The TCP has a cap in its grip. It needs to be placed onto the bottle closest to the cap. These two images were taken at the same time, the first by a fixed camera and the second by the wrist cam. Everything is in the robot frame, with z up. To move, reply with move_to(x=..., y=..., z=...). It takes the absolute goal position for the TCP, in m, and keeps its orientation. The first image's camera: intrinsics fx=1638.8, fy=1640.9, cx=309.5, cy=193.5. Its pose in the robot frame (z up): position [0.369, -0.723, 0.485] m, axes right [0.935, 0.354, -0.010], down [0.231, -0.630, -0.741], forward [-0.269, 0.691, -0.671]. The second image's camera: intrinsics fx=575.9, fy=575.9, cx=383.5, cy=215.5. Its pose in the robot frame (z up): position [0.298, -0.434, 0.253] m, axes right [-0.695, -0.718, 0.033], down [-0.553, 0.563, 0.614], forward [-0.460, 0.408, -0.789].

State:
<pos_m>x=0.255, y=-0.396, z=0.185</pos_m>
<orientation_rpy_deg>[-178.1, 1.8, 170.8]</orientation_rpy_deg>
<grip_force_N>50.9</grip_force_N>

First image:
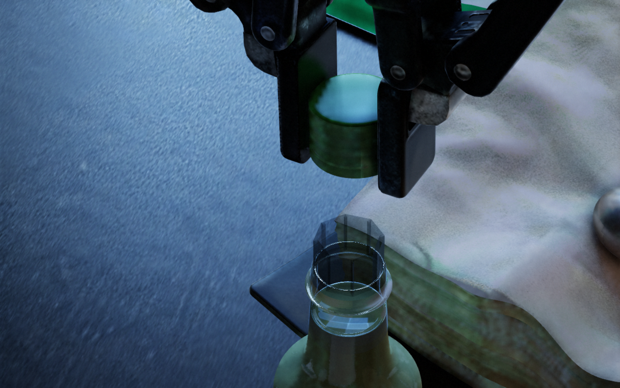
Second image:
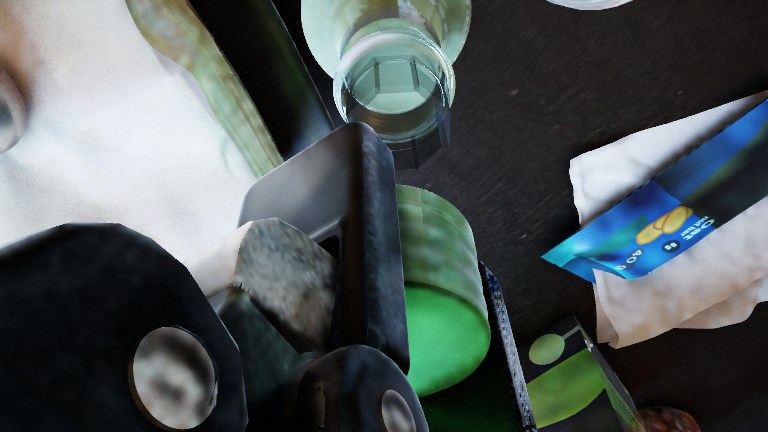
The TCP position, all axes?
x=0.255, y=-0.396, z=0.185
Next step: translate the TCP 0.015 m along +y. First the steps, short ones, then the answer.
Now at x=0.255, y=-0.396, z=0.185
Move by x=0.000, y=0.015, z=0.000
x: 0.255 + 0.000 = 0.255
y: -0.396 + 0.015 = -0.381
z: 0.185 + 0.000 = 0.185
Answer: move_to(x=0.255, y=-0.381, z=0.185)
